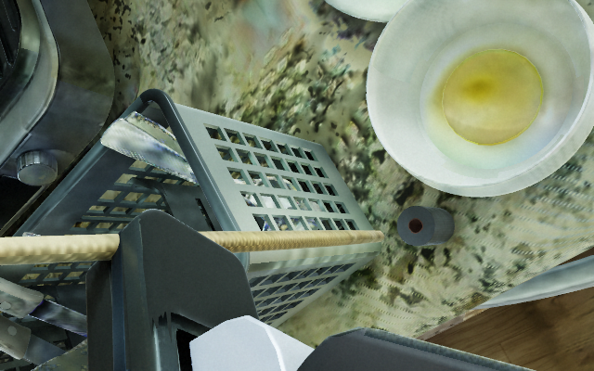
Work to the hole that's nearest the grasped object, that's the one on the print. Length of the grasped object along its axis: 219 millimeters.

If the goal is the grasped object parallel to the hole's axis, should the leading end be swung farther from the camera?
No
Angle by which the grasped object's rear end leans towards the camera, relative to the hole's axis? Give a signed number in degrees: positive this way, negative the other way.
12.6
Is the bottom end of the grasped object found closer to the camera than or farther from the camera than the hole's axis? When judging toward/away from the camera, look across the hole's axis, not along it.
Farther
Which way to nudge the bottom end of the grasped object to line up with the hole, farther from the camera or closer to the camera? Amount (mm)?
Closer, 7 mm
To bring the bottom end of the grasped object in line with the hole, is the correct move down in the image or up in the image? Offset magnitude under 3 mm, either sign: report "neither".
Up
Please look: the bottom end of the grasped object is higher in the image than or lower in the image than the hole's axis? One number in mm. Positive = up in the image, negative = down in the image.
-5
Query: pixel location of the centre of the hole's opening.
(415,225)
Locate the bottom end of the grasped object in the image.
(379,236)
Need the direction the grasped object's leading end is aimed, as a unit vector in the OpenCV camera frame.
[0.34, 0.08, 0.94]
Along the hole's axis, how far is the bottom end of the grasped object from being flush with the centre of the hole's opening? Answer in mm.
30 mm
